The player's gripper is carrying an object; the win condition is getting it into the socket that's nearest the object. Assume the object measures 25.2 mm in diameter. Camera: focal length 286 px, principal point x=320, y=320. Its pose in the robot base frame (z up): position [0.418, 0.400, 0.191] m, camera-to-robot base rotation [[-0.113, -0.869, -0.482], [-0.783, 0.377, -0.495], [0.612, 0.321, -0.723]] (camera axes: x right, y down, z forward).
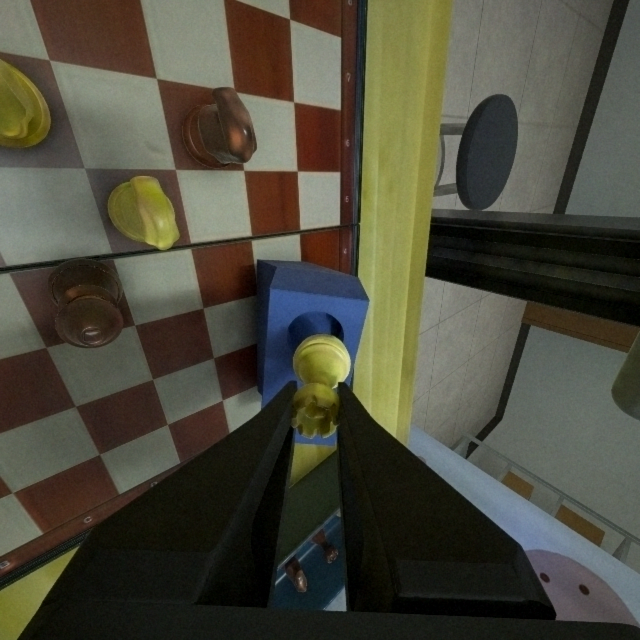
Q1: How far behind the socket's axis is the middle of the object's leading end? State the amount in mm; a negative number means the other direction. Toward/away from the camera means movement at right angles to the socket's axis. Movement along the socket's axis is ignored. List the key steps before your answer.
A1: Leading end at x=322, y=355, socket at x=315, y=337
Gap along the axis ≈ 12.2 mm
Pushed straight in, it lands at x=321, y=342
Its miss has a component of 5.2 px away from the viewer
Scale that way ≈ 1.74 px/mm
Offset = 5.2 / 1.74 = 3.0 mm
Answer: +3.0
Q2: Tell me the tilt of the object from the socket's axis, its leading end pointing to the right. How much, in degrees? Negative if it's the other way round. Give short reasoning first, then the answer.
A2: Leading end at x=322, y=355
30 mm back along its center line: x=317, y=397
If it were straight, that would be at x=325, y=402
The difference has a component of 8.2 px to the left
At about 2.74 px/mm, that's 8.2 / 2.74 = 3.0 mm
Its rear end leans asin(3.0 / 30) = 6° that way, so its leading end points to the right
Answer: +6
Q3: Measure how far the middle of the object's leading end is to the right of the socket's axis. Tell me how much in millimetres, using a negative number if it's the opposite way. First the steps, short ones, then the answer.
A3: Leading end at x=322, y=355, socket at x=315, y=337
Gap along the axis ≈ 12.2 mm
Pushed straight in, it lands at x=321, y=342
Its miss has a component of 6.0 px to the right
Scale that way ≈ 2.02 px/mm
Offset = 6.0 / 2.02 = 3.0 mm
Answer: +3.0
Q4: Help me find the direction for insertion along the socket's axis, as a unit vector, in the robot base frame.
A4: [-0.03, -0.59, -0.81]
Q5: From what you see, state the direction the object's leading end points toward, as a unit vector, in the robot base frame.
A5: [-0.12, -0.66, -0.75]
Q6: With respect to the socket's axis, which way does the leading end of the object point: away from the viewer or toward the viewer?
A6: Away
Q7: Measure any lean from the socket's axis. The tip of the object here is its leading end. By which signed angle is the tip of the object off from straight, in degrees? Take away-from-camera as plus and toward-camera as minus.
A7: +4°
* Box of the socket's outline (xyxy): [286, 311, 343, 361]
